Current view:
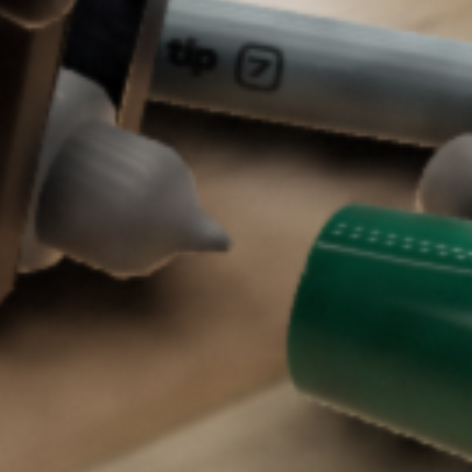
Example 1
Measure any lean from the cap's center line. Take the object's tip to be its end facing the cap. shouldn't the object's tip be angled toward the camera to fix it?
yes
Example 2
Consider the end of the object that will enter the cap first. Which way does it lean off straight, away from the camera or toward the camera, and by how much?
Away from the camera, 4°
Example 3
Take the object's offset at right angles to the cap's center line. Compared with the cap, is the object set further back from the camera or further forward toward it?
Further back
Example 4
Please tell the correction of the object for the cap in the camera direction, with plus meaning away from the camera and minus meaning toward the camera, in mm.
-7.6 mm
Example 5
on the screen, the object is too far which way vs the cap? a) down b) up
b
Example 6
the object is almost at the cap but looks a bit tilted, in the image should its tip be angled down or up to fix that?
its tip should be angled up.
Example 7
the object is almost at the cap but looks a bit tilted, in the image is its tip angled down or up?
its tip is angled down.
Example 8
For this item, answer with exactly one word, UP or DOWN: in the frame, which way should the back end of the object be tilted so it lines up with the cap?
DOWN
